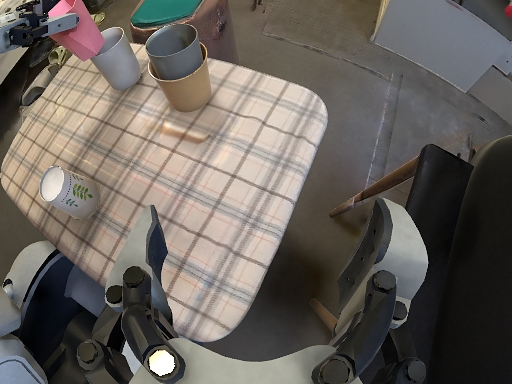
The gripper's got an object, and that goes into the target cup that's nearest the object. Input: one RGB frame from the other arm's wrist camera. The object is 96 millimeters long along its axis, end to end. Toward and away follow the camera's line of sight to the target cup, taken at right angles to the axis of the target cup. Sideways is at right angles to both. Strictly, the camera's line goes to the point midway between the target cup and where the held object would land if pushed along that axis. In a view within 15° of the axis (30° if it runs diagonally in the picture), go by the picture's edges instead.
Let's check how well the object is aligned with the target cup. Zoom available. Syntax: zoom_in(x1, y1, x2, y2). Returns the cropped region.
zoom_in(10, 0, 150, 140)
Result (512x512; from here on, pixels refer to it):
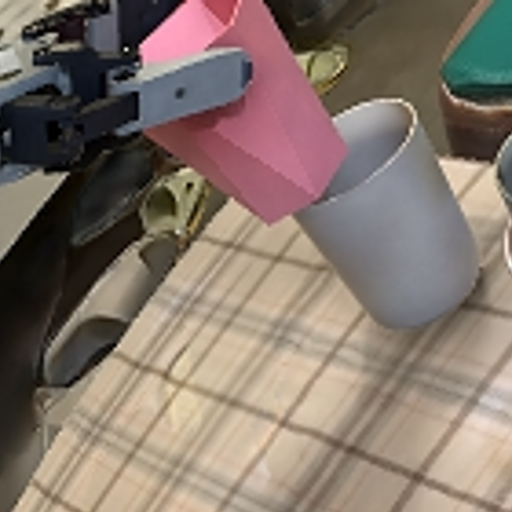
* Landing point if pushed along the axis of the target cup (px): (303, 183)
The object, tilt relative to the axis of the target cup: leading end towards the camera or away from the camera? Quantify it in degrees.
Away, 2°
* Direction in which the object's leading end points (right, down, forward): [0.08, 0.19, 0.98]
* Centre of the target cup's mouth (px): (344, 151)
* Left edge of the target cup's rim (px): (280, 197)
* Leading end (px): (299, 176)
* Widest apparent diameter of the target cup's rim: 156 px
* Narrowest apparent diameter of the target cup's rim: 70 px
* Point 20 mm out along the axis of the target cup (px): (326, 120)
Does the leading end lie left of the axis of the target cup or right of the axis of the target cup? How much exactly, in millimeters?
Left, 23 mm
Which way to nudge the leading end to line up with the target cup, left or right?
Right
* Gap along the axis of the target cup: 5 mm
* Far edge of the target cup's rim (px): (325, 123)
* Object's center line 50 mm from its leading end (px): (238, 109)
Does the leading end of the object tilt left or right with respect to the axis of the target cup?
Right
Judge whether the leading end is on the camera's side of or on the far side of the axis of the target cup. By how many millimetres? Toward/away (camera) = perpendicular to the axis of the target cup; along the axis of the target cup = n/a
Unclear from this view: probably between 6 mm to the camera's side and 10 mm to the far side. I'd look again from closer, or from another side.
